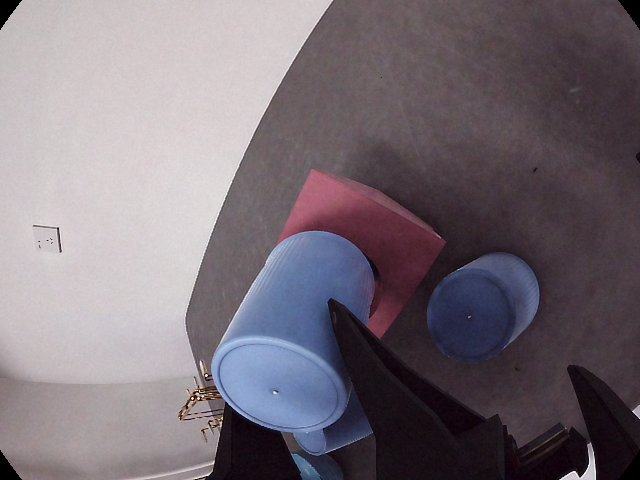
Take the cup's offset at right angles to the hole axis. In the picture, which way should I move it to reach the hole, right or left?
right
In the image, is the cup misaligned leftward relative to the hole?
Yes
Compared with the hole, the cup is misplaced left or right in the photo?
Left
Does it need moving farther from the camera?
Yes.
